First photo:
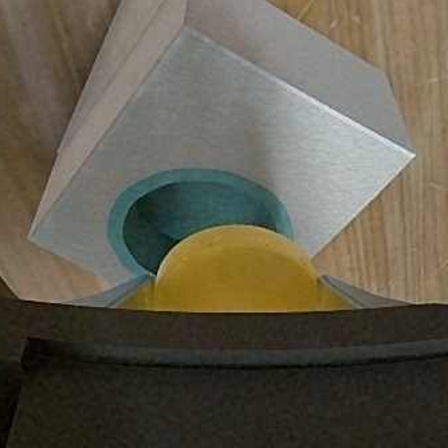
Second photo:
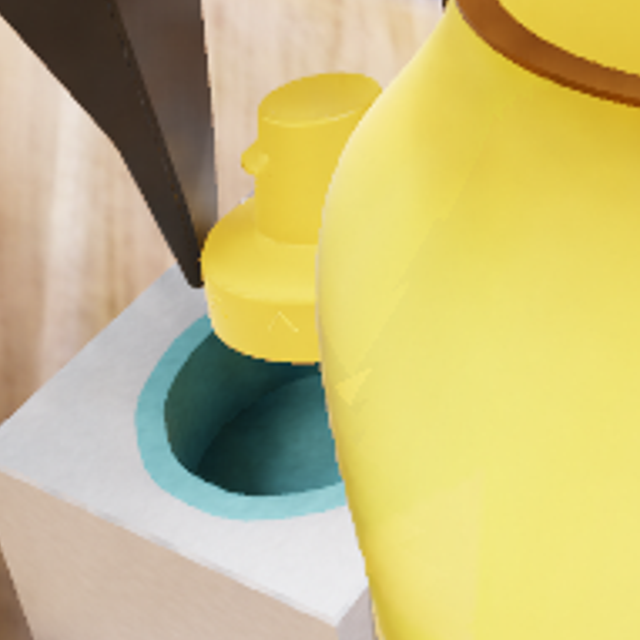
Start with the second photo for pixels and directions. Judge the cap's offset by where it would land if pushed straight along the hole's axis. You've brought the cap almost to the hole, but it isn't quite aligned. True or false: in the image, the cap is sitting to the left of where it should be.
False

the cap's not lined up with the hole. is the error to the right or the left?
to the right

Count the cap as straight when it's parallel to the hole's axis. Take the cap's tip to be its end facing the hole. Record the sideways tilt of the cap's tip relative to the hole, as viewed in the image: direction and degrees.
Left, 3°

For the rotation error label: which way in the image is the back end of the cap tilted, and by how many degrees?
Right, 3°

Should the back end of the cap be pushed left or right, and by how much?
Left, 3°

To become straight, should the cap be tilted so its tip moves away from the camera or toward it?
It should be tilted so its tip moves away from the camera.

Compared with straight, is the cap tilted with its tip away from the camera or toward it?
It's tilted with its tip toward the camera.

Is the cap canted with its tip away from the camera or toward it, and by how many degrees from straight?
Tip toward the camera, 13°
